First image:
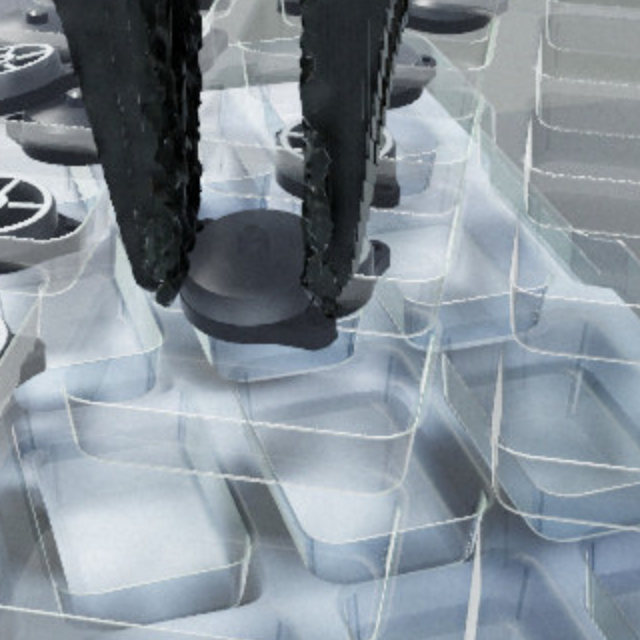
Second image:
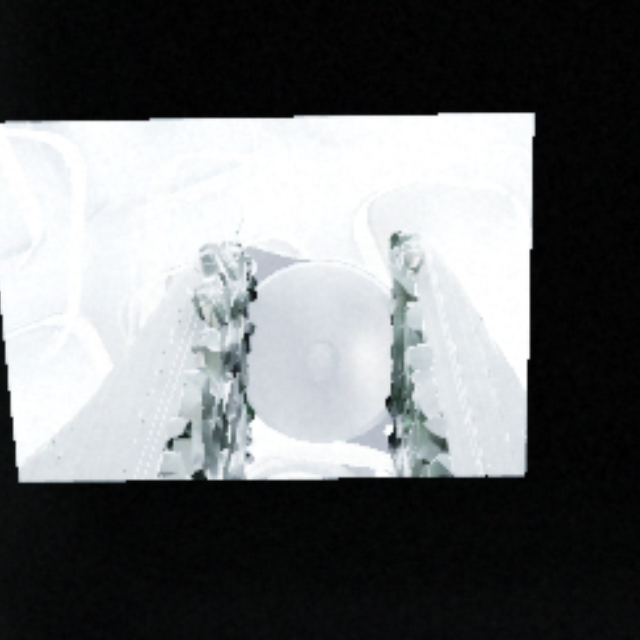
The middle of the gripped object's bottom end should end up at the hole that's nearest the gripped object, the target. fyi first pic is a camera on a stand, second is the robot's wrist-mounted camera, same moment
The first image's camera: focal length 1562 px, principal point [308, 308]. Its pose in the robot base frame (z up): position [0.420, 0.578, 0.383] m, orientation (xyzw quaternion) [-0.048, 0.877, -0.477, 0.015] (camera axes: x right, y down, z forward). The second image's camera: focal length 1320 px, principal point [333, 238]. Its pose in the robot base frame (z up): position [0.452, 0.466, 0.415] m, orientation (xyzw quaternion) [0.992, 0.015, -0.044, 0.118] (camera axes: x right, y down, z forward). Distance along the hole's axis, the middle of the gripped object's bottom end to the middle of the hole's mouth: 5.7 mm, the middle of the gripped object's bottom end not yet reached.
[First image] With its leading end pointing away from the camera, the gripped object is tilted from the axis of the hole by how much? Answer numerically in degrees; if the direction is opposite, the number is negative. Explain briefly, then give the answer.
Leading end at [259, 290]
10 mm back along its center line: [250, 224]
If it were straight, that would be at [259, 217]
The difference has a component of 5.7 px closer to the camera
At about 4.31 px/mm, that's 5.7 / 4.31 = 1.3 mm
Its back end leans asin(1.3 / 10) = 7° that way, so its leading end points farther from the camera
So: 7
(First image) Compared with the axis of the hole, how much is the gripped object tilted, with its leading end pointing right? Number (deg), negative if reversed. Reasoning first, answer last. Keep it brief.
Leading end at [259, 290]
10 mm back along its center line: [250, 224]
If it were straight, that would be at [259, 217]
The difference has a component of 9.0 px left
At about 8.67 px/mm, that's 9.0 / 8.67 = 1.0 mm
Its back end leans asin(1.0 / 10) = 6° that way, so its leading end points right
So: 6
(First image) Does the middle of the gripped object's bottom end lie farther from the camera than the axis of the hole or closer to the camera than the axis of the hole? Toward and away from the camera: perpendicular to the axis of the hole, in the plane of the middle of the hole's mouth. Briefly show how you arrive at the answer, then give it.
The first image: leading end at [259, 290], hole at [252, 350]
The second image: leading end at [321, 346], hole at [329, 291]
Let g be the gap along the axis, d the offset away from the first image's camera, and s the offset to the right in the first image
s ≈ 0.8 mm
In the first image it looks 7.2 mm out along the axis: 0.82 g + 0.57 d = 7.2
In the second image it looks 5.8 mm out along the axis: 0.29 g + 0.87 d + 0.4 s = 5.8
Solving: g = 5.7 mm, d = 4.4 mm
So: Farther
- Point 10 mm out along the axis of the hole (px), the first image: [252, 279]
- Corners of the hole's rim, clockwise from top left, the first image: [112, 274], [440, 310], [416, 439], [47, 394]
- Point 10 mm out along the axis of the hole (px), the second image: [319, 317]
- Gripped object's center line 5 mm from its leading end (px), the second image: [320, 355]
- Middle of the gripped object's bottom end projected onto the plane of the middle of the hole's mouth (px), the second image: [326, 330]
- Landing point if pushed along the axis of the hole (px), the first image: [259, 330]
